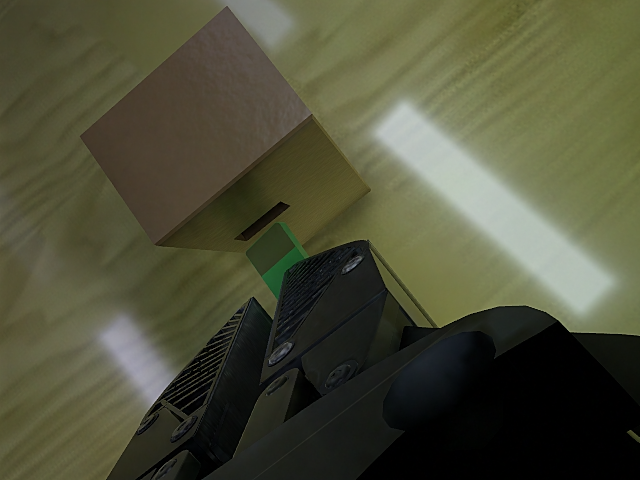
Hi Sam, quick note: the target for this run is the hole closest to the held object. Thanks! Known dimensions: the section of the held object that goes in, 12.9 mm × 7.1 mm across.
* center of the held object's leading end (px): (263, 233)
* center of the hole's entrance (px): (262, 222)
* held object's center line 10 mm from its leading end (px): (284, 262)
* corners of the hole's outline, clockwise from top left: (233, 239), (280, 201), (290, 205), (246, 241)
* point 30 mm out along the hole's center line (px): (326, 308)
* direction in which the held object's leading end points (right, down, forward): [-0.58, -0.81, 0.06]
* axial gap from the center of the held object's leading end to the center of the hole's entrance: 2.8 mm
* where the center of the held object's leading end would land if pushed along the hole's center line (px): (257, 225)
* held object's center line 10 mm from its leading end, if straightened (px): (284, 261)

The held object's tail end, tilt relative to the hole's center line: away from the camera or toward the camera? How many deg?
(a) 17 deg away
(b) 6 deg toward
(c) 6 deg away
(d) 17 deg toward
c

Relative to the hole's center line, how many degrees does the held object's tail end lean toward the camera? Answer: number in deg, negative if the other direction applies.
-6
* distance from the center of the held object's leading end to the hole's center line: 1.7 mm
